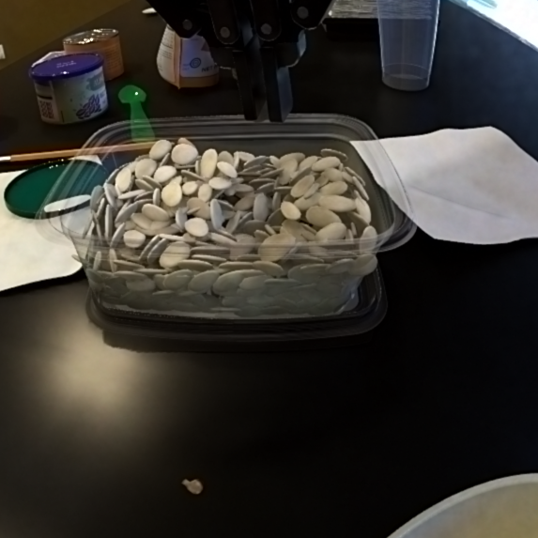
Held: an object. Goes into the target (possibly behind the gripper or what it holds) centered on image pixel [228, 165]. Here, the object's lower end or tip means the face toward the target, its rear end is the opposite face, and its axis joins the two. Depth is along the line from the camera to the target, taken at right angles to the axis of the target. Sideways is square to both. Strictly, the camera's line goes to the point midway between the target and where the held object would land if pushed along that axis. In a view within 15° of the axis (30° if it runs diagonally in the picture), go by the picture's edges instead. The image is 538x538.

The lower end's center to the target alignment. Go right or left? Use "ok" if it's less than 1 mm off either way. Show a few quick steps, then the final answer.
Lower end at (265, 112), target at (228, 165)
Gap along the axis ≈ 31.9 mm
Pushed straight in, it lands at (265, 169)
Its miss has a component of 37.3 px right
Scale that way ≈ 1.86 px/mm
Offset = 37.3 / 1.86 = 20.1 mm
Final answer: Left

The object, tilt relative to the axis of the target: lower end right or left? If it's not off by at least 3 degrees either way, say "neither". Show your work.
Lower end at (265, 112)
10 mm back along its center line: (260, 95)
If it were straight, that would be at (265, 93)
The difference has a component of 4.9 px left
At about 2.02 px/mm, that's 4.9 / 2.02 = 2.4 mm
Its rear end leans asin(2.4 / 10) = 14° that way, so its lower end points right
Final answer: Right

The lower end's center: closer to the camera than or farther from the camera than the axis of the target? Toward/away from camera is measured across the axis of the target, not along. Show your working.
Lower end at (265, 112), target at (228, 165)
Gap along the axis ≈ 31.9 mm
Pushed straight in, it lands at (265, 169)
Its miss has a component of 4.8 px closer to the camera
Scale that way ≈ 0.92 px/mm
Offset = 4.8 / 0.92 = 5.2 mm
Final answer: Closer

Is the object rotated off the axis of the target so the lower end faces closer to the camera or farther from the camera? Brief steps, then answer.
If it were straight, the object would be seen about 68° from end-on
It's seen about 60° from end-on
Its rear end leans 68 - 60 = 8° closer to the camera, so its lower end points farther from the camera
Final answer: Farther

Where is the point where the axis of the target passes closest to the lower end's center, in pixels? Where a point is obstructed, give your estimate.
(226, 110)

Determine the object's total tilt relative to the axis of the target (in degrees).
16 degrees
